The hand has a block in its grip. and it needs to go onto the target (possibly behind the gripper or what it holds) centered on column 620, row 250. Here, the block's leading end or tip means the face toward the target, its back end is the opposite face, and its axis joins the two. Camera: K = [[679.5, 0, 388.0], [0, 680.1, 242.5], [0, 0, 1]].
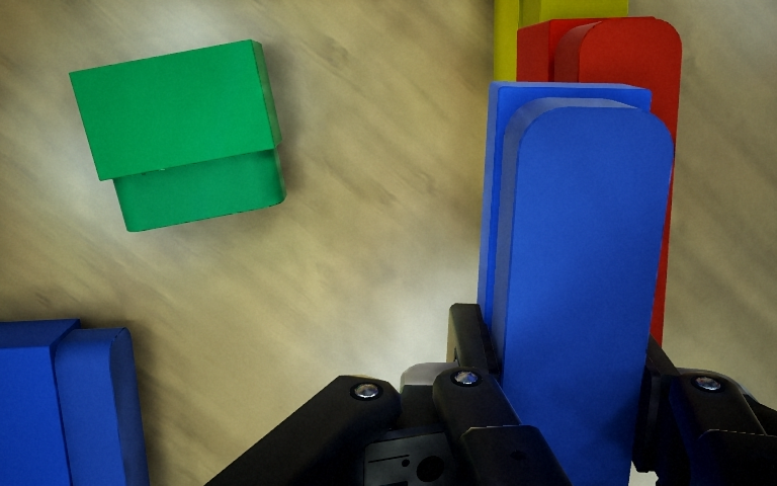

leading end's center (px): [535, 335]
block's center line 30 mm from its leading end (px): [558, 394]
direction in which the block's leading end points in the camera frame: [0.04, -0.29, 0.96]
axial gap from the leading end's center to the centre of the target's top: 18.1 mm
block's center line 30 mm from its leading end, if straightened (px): [574, 387]
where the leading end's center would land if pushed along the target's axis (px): [518, 312]
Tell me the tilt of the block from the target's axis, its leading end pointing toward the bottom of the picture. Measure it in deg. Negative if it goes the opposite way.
-3
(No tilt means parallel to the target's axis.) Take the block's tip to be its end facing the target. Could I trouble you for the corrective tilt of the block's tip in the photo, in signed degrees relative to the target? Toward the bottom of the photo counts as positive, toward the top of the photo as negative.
+3°
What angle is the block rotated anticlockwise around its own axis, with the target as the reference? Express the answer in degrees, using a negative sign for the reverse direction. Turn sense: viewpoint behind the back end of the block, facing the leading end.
-3
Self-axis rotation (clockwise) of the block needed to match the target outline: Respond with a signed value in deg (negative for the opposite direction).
-3
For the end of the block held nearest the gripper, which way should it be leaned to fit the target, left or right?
right
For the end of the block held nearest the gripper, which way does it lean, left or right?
left
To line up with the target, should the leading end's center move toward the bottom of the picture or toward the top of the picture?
up
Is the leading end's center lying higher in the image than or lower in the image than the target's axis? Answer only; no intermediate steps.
lower
